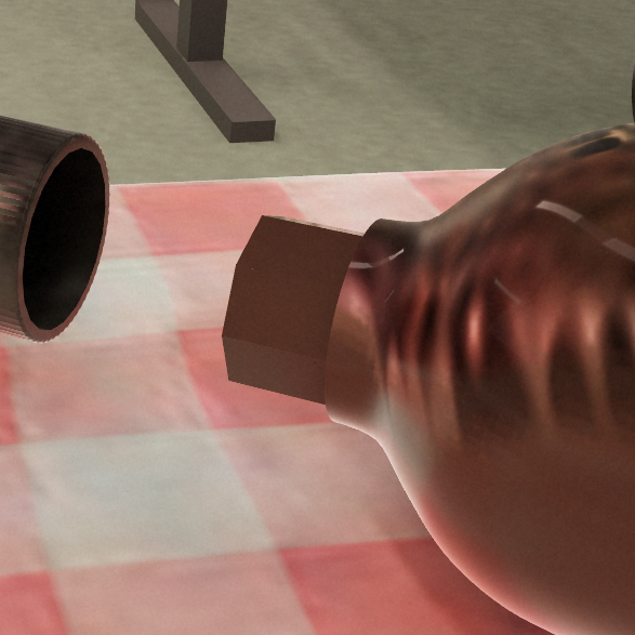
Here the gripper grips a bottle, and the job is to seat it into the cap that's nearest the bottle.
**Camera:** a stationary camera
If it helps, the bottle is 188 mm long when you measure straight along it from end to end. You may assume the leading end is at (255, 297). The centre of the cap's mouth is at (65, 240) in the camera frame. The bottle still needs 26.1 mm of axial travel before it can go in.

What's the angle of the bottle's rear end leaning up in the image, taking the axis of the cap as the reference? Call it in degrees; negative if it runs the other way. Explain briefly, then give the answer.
Leading end at (255, 297)
30 mm back along its center line: (481, 347)
If it were straight, that would be at (481, 352)
The difference has a component of 4.8 px up in the image
At about 8.08 px/mm, that's 4.8 / 8.08 = 0.6 mm
Its rear end leans asin(0.6 / 30) = 1° that way, so its leading end points down in the image
Answer: 1
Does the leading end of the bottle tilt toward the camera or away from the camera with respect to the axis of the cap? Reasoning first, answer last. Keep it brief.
Leading end at (255, 297)
30 mm back along its center line: (481, 347)
If it were straight, that would be at (481, 352)
The difference has a component of 1.0 px toward the camera
At about 1.05 px/mm, that's 1.0 / 1.05 = 1.0 mm
Its rear end leans asin(1.0 / 30) = 2° that way, so its leading end points away from the camera
Answer: away
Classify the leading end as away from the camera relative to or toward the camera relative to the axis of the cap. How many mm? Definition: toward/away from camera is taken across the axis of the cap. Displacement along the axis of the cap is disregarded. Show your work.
Leading end at (255, 297), cap at (65, 240)
Gap along the axis ≈ 26.1 mm
Pushed straight in, it lands at (77, 253)
Its miss has a component of 14.2 px away from the camera
Scale that way ≈ 2.87 px/mm
Offset = 14.2 / 2.87 = 4.9 mm
Answer: 4.9 mm away
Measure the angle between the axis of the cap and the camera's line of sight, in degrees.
67
